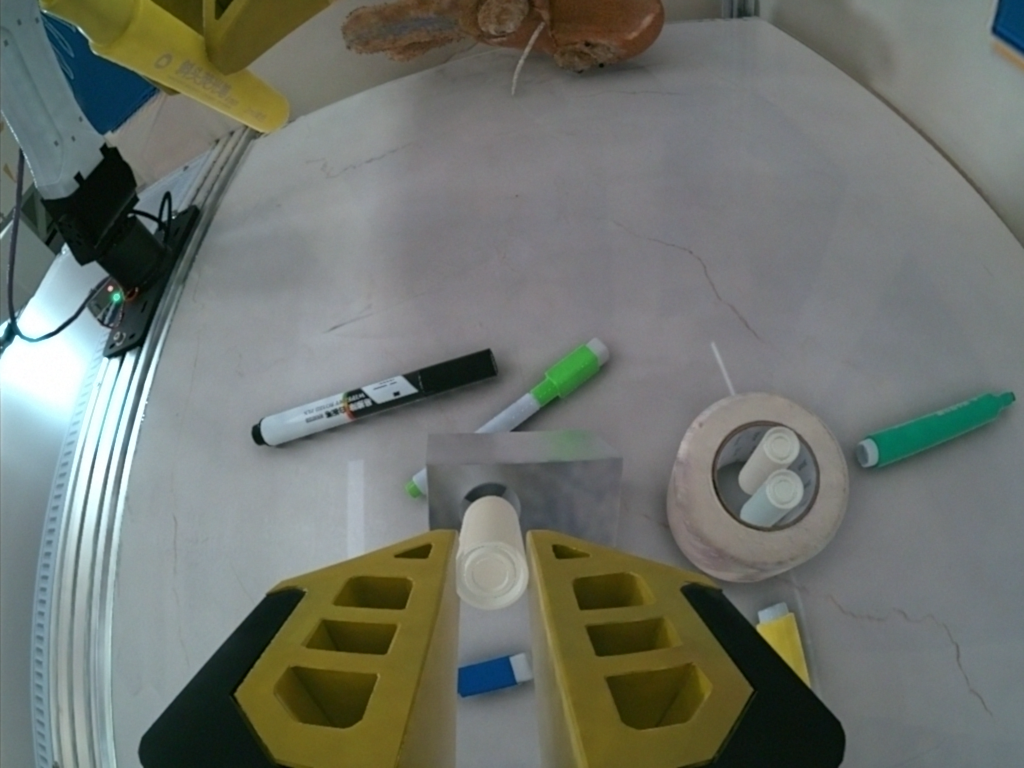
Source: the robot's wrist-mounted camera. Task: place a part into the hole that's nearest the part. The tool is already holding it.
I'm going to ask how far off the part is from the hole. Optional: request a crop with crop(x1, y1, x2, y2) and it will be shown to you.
crop(370, 420, 640, 690)
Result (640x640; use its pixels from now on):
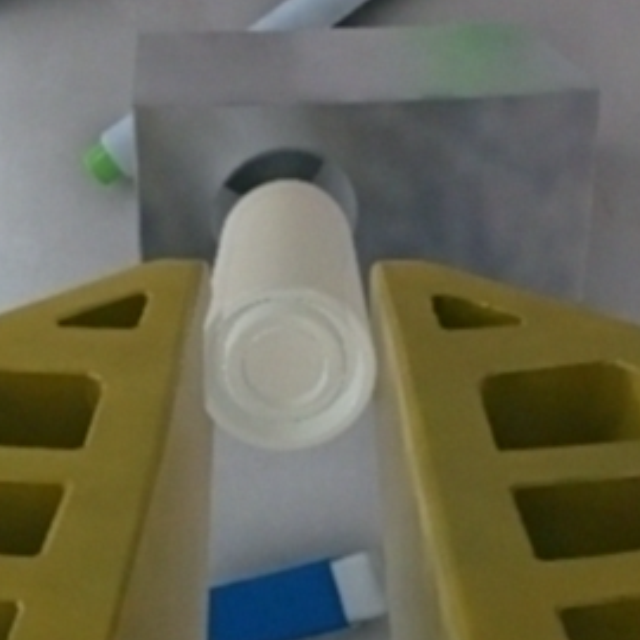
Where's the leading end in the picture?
(286, 243)
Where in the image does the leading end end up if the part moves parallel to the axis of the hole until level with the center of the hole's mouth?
(284, 233)
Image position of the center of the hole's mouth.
(285, 215)
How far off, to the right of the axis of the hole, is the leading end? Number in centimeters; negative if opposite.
-0.06
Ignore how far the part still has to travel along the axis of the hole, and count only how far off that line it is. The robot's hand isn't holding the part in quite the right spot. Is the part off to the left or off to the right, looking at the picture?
It's off to the left.
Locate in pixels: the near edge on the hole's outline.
(268, 148)
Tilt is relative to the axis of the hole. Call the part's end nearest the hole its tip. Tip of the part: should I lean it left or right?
Left.
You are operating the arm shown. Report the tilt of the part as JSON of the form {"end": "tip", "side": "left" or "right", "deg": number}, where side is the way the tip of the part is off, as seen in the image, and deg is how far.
{"end": "tip", "side": "right", "deg": 4}
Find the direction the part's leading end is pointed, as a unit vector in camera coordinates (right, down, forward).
[-0.04, 0.03, 1.00]
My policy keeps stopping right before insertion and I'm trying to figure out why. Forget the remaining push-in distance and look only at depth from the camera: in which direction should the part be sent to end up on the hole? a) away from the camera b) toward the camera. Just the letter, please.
b
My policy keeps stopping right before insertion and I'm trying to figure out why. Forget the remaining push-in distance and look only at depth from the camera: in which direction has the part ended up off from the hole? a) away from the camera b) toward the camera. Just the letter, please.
a
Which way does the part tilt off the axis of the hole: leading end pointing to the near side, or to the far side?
Far side
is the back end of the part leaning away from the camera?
no
